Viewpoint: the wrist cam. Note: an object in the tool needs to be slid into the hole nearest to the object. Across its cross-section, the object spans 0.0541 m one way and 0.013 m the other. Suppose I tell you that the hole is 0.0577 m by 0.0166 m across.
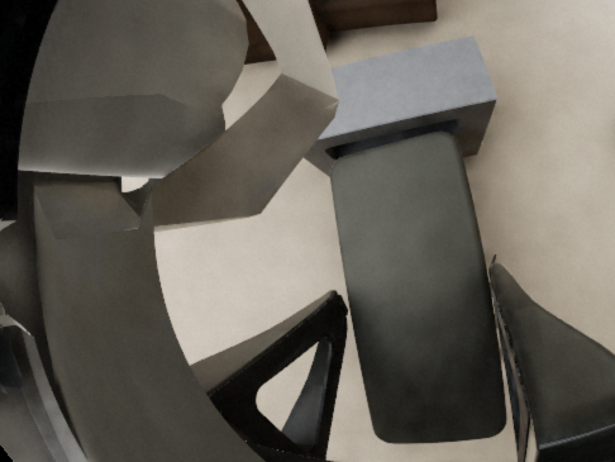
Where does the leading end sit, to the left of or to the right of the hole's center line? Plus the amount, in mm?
1.7 mm left
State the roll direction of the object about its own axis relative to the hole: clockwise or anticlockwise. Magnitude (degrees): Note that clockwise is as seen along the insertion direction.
8° anticlockwise
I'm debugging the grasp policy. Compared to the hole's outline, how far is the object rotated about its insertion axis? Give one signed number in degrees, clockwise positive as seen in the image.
-8°
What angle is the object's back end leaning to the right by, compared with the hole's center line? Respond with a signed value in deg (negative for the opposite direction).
0
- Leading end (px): [391, 146]
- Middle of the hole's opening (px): [394, 140]
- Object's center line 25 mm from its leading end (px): [402, 206]
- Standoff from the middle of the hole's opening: 3.2 mm
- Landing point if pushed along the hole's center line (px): [389, 139]
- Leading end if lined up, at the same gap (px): [395, 147]
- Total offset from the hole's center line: 2.6 mm
